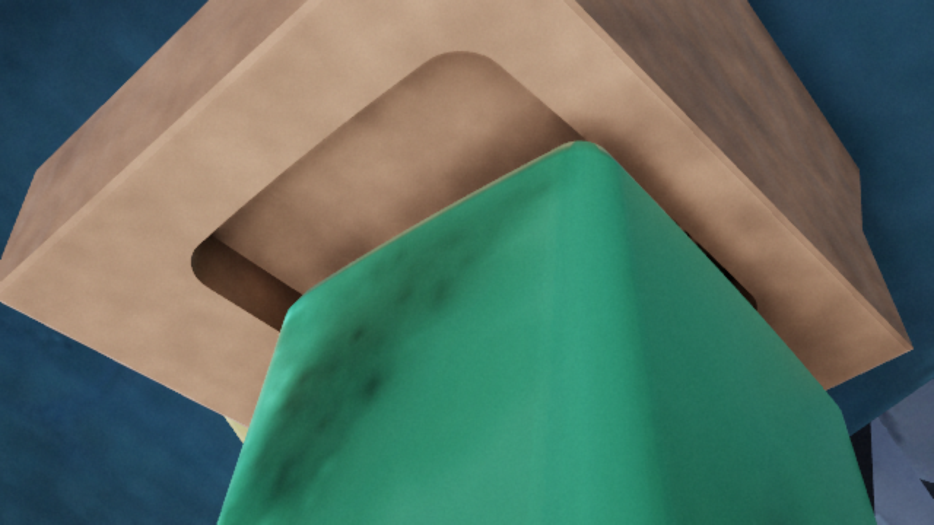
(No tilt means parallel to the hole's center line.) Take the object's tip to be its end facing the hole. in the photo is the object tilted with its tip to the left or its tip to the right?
right

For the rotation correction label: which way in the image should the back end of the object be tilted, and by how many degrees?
Right, 5°

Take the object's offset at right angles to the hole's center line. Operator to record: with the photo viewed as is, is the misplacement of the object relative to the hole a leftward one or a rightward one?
Rightward

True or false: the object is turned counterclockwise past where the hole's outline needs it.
False

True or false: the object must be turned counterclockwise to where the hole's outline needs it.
True

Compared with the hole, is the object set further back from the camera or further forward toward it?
Further back
